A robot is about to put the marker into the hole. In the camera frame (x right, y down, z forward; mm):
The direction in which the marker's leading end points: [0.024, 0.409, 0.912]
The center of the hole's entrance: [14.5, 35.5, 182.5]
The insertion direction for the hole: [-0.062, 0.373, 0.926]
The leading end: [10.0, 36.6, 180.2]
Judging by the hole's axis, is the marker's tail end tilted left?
Yes
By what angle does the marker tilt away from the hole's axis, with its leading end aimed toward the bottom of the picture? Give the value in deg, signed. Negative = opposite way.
2
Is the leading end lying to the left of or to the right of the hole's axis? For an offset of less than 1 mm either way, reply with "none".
Left
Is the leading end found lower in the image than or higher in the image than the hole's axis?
Lower
